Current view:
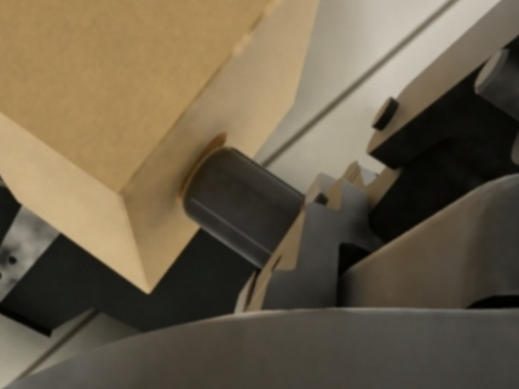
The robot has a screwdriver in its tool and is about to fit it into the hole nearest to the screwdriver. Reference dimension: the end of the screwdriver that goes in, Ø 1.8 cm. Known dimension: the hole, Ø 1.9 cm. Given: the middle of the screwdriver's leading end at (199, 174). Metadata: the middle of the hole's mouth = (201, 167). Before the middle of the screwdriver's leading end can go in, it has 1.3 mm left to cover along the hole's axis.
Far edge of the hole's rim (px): (208, 172)
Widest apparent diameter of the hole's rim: 86 px
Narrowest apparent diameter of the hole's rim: 17 px
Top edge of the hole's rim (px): (226, 131)
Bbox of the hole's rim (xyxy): [175, 132, 226, 202]
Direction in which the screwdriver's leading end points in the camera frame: [-0.82, -0.57, 0.11]
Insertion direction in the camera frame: [-0.81, -0.57, 0.09]
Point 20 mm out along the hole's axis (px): (276, 219)
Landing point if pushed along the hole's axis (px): (193, 171)
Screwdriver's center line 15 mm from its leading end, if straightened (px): (256, 214)
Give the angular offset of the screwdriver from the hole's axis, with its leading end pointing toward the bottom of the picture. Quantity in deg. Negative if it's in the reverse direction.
0
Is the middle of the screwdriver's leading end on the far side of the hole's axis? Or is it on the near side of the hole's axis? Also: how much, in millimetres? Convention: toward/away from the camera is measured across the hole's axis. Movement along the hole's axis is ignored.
5 mm to the near side
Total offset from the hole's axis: 5 mm
